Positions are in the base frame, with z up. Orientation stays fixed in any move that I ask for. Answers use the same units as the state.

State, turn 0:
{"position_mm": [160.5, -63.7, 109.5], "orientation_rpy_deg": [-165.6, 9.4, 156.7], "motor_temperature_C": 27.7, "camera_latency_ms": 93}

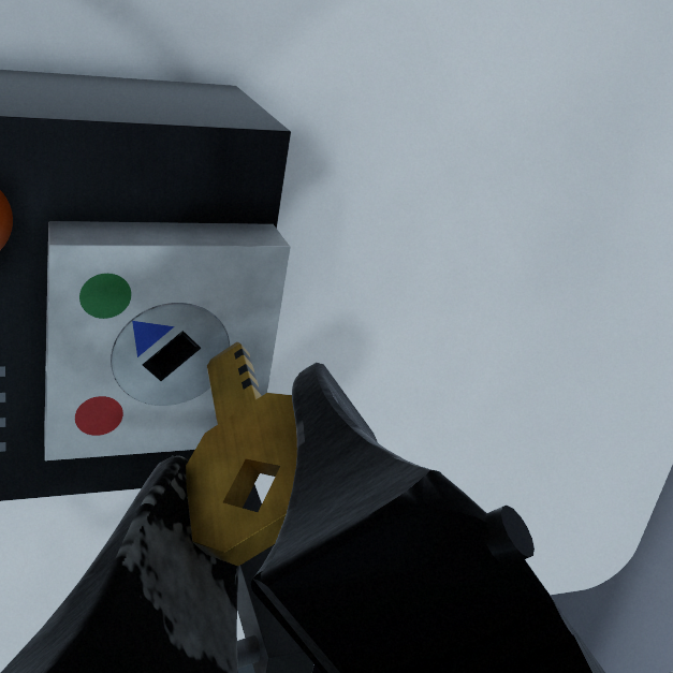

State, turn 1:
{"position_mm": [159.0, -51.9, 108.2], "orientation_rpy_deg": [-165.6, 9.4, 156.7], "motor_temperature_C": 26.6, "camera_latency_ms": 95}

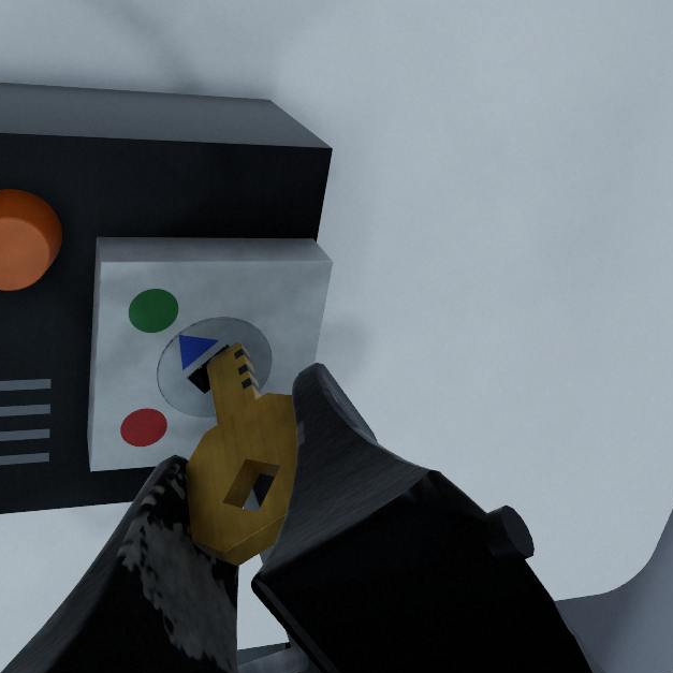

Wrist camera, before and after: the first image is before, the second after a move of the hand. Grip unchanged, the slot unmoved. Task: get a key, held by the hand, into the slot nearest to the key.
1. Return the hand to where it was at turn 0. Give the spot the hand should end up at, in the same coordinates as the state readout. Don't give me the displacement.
[160.5, -63.7, 109.5]
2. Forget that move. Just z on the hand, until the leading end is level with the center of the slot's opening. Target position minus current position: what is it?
[0.0, 0.0, -6.2]
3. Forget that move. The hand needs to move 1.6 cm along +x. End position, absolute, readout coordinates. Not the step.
[175.0, -51.9, 108.2]
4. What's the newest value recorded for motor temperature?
26.6 C
